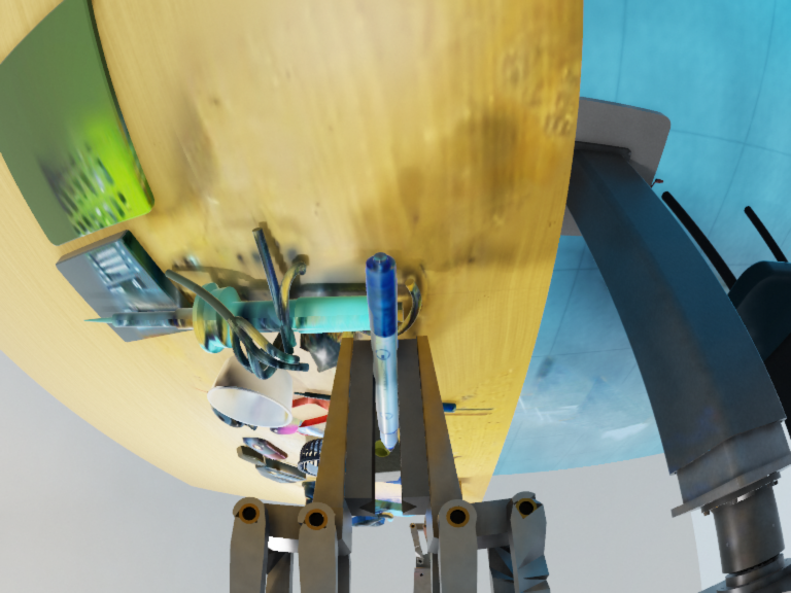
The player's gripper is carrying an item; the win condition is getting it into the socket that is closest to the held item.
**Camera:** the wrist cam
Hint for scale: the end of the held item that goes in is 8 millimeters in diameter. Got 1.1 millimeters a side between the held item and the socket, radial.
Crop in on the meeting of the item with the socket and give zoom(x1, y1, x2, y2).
zoom(340, 380, 450, 490)
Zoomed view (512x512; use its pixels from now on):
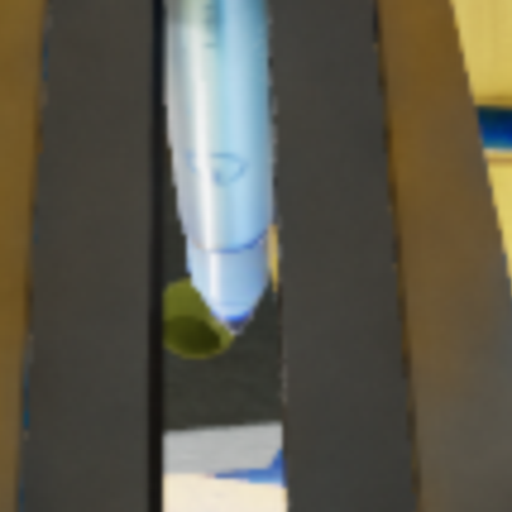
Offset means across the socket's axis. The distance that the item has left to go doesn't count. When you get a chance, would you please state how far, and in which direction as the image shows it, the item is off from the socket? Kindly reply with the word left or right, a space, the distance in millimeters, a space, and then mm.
right 5.1 mm
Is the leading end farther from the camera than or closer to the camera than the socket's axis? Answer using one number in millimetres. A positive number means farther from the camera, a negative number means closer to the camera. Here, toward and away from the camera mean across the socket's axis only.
-6.9
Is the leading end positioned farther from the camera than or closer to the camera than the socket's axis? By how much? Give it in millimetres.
6.9 mm closer
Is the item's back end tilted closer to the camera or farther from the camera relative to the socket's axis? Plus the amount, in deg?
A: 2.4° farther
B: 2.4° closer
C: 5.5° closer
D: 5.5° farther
D
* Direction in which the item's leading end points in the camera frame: [0.01, 0.77, 0.64]
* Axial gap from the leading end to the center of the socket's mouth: 19.6 mm
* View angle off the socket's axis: 19.5°
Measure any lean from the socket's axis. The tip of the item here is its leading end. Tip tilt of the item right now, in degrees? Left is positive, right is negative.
-10.4°
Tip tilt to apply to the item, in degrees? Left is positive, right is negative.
+10.4°
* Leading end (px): (234, 331)
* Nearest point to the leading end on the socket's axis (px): (212, 267)
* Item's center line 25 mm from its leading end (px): (229, 228)
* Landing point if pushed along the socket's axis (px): (216, 378)
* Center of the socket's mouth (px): (195, 318)
